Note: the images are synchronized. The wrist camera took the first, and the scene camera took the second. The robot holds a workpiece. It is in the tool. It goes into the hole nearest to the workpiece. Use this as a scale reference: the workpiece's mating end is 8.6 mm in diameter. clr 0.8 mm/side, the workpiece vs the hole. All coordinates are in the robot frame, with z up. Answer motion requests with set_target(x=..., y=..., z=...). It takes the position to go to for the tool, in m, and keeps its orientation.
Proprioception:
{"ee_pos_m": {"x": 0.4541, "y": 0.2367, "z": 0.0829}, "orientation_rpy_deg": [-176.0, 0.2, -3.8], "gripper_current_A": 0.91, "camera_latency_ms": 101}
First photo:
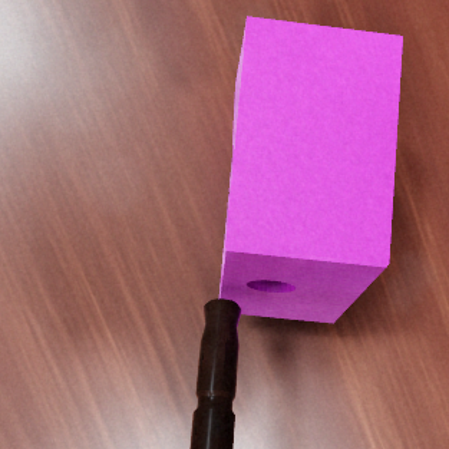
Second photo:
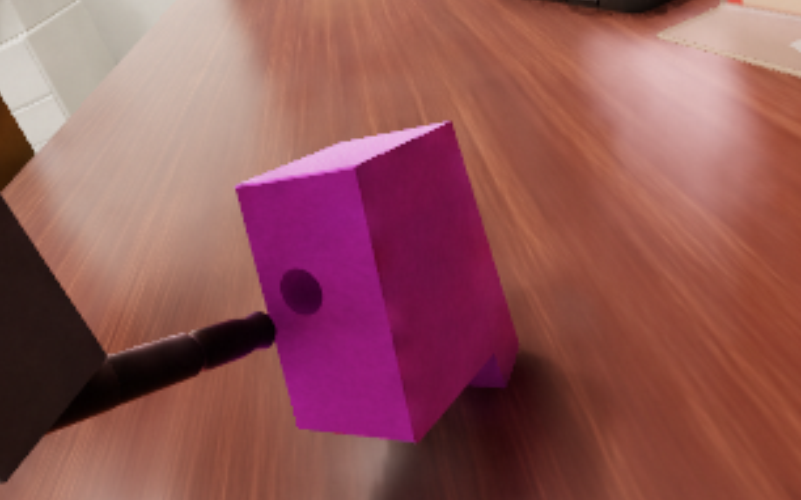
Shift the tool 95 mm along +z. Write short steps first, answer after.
Now at {"x": 0.4541, "y": 0.2367, "z": 0.0829}
Move by {"x": 0.0000, "y": 0.0000, "z": 0.0950}
x: 0.4541 + 0.0000 = 0.4541
y: 0.2367 + 0.0000 = 0.2367
z: 0.0829 + 0.0950 = 0.1779
Answer: set_target(x=0.4541, y=0.2367, z=0.1779)
